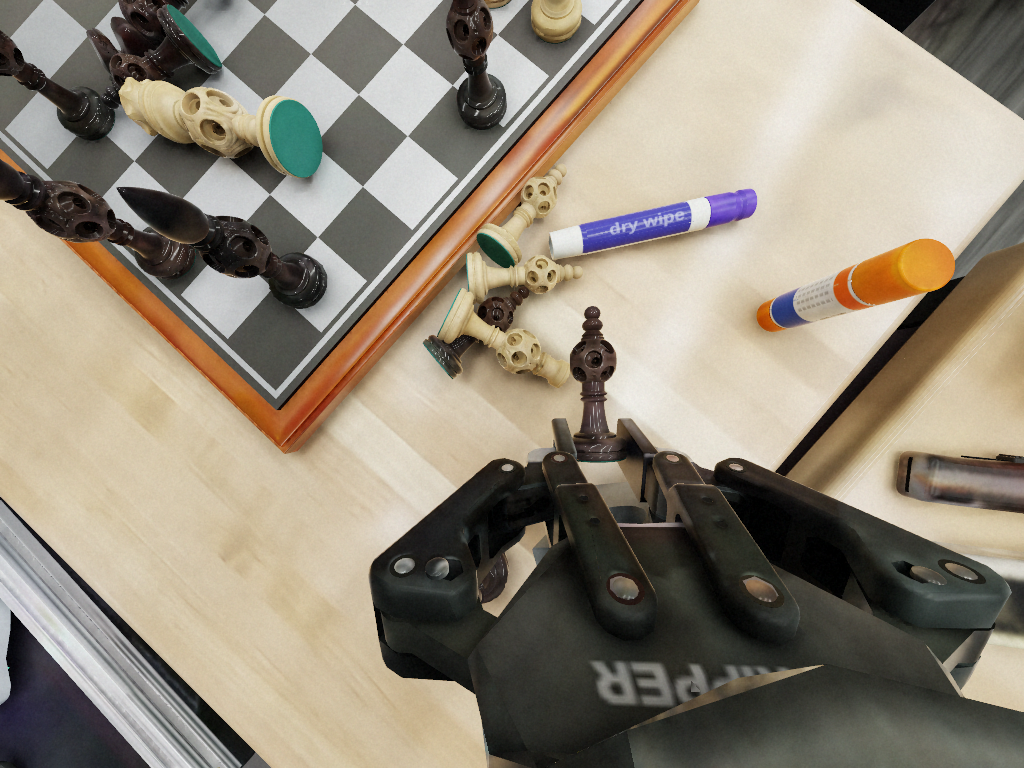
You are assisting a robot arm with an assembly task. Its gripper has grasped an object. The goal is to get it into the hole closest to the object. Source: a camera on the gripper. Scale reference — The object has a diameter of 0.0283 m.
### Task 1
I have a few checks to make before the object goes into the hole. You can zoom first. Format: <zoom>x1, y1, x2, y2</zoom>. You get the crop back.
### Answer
<zoom>420, 250, 750, 580</zoom>
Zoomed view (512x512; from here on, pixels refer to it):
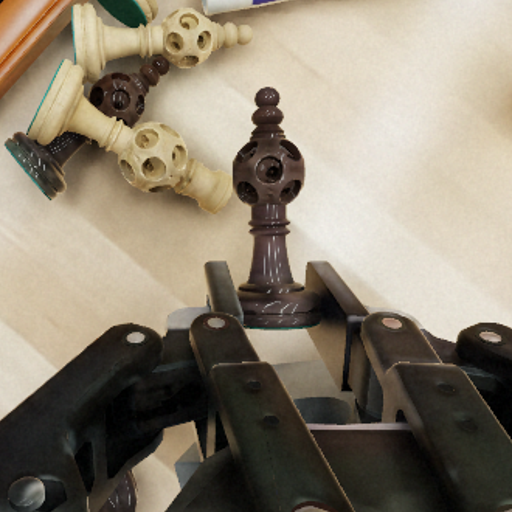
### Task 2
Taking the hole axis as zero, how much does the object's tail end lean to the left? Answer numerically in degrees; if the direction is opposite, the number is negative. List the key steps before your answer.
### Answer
Leading end at [271, 321]
50 mm back along its center line: [265, 151]
If it were straight, that would be at [223, 158]
The difference has a component of 42.4 px to the right
At about 3.44 px/mm, that's 42.4 / 3.44 = 12.3 mm
Its tail end leans asin(12.3 / 50) = 14° that way, so its leading end points to the left
=> -14
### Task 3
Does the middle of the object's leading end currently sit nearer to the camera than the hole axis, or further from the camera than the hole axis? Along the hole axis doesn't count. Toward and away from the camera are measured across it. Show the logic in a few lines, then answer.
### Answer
Leading end at [271, 321], hole at [297, 418]
Gap along the axis ≈ 26.6 mm
Pushed straight in, it lands at [297, 410]
Its miss has a component of 7.4 px further from the camera
Scale that way ≈ 1.38 px/mm
Offset = 7.4 / 1.38 = 5.4 mm
=> Further
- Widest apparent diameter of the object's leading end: 99 px
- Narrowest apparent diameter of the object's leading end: 17 px
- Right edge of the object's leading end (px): [322, 321]
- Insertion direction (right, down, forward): [0.27, 0.96, -0.05]
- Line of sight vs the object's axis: 80°
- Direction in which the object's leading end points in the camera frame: [0.02, 1.00, -0.04]
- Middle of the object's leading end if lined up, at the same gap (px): [270, 326]
